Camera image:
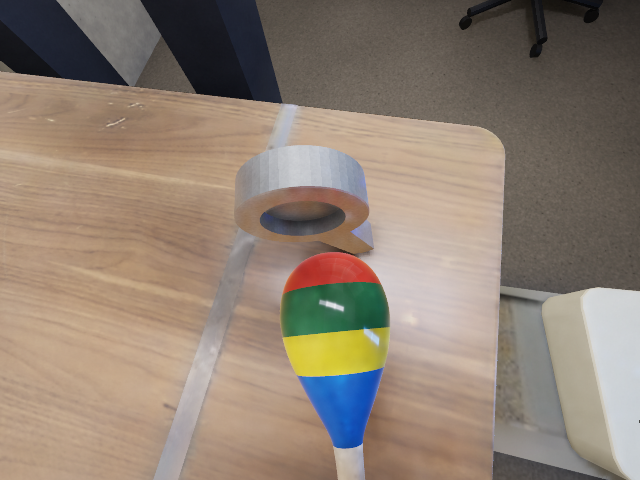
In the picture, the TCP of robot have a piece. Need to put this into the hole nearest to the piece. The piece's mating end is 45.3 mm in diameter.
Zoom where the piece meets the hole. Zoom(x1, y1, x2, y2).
zoom(140, 100, 520, 480)
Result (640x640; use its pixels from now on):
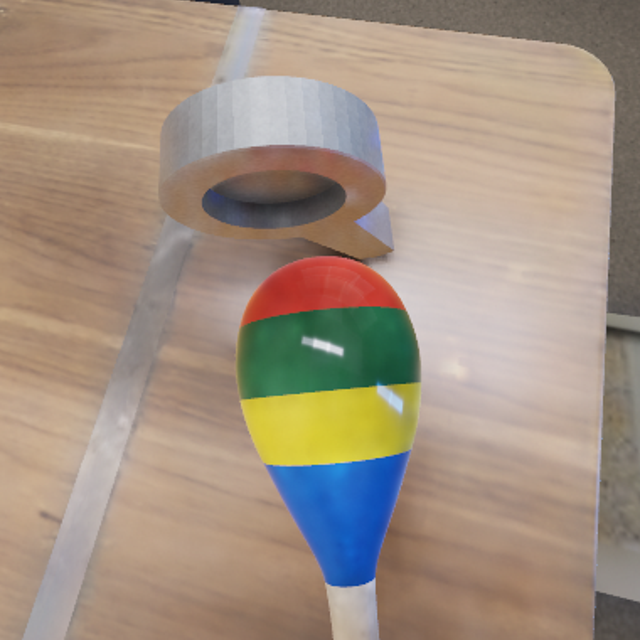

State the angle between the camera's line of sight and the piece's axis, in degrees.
75°

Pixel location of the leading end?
(316, 261)

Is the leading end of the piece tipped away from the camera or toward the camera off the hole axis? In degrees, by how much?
toward, 1°

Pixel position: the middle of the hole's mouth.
(274, 203)

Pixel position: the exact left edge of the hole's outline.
(202, 208)

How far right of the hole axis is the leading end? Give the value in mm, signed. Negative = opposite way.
+13.0

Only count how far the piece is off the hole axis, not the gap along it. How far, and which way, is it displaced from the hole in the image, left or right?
13.0 mm right

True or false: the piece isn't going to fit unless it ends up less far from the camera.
False

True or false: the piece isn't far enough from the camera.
True

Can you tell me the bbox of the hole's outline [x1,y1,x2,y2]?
[201, 170, 346, 228]

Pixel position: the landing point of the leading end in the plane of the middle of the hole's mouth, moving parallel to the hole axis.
(311, 194)

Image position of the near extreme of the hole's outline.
(269, 170)

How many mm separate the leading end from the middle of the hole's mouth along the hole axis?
24.3 mm

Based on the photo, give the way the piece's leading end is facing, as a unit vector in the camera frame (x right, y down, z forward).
[-0.09, -0.94, 0.32]
